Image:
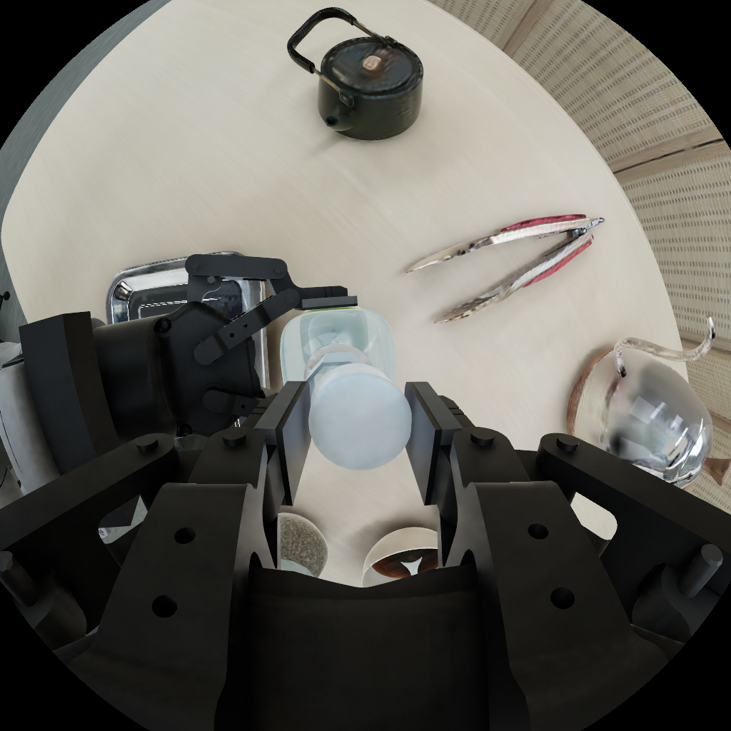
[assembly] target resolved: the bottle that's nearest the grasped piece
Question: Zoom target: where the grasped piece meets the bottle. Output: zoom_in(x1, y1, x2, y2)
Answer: zoom_in(240, 320, 410, 490)
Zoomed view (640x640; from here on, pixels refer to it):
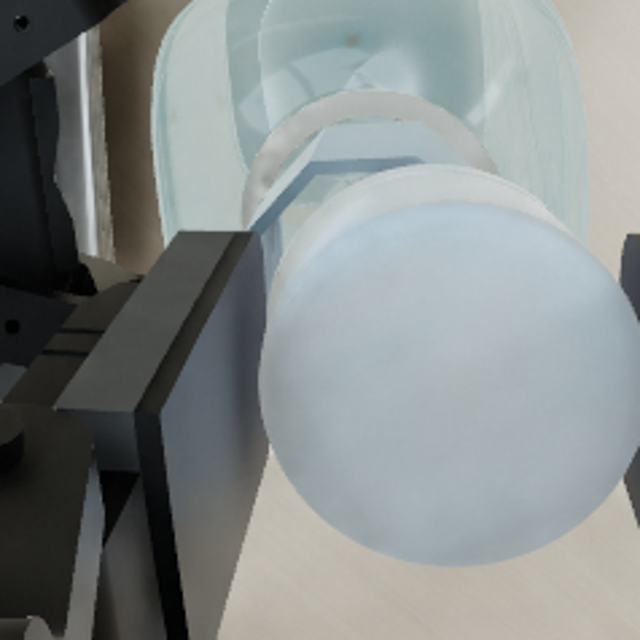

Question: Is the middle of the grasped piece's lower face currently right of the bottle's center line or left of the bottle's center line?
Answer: Right

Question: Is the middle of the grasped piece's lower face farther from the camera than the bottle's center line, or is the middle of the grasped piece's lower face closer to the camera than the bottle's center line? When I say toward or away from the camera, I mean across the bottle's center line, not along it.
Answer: Farther

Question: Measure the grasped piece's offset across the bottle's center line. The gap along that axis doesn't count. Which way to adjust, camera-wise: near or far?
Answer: Near.

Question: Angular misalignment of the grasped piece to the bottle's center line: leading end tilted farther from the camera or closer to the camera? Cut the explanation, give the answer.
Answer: Farther
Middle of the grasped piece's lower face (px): (434,328)
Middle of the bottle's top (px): (370,283)
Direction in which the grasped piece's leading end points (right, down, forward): [-0.03, -0.15, 0.99]
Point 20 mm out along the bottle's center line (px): (355,365)
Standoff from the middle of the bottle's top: 6.1 mm
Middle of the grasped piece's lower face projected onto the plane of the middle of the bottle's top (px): (434,305)
